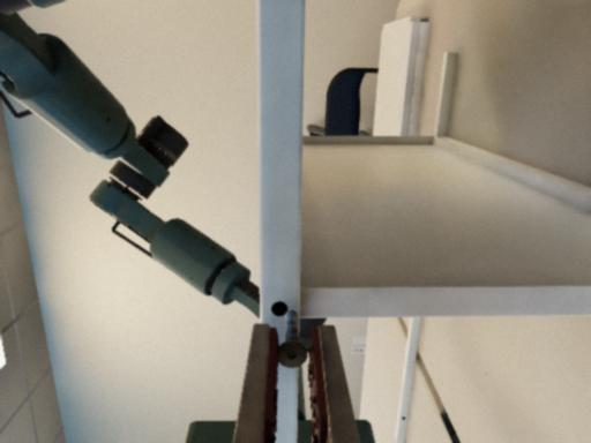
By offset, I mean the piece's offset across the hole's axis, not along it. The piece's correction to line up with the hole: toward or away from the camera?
Toward
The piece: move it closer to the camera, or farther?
Closer
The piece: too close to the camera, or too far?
Too far
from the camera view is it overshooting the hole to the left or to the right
to the right
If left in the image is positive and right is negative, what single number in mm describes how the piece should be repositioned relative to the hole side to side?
+4 mm
